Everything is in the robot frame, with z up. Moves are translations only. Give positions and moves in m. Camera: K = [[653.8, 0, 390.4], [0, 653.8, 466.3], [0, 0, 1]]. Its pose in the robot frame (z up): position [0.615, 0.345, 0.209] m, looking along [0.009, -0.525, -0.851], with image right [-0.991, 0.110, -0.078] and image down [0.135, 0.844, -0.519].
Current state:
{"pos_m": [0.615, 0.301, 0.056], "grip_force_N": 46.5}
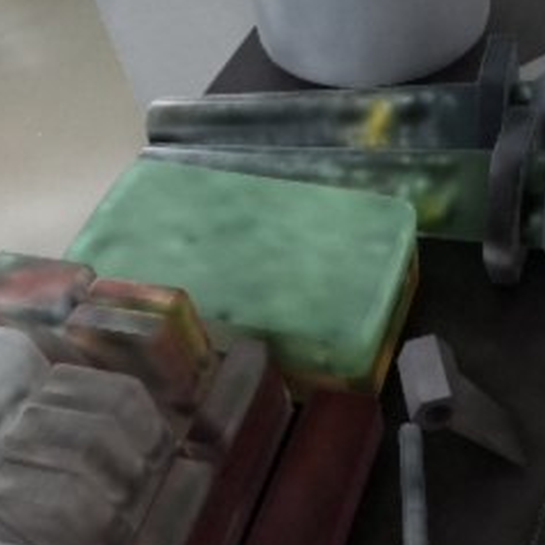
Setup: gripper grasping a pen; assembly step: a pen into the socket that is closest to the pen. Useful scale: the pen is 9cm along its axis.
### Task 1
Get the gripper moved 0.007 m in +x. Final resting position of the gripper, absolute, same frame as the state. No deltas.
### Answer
[0.622, 0.301, 0.056]
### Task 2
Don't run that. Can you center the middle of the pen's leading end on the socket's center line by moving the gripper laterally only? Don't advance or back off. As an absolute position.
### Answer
[0.605, 0.301, 0.054]
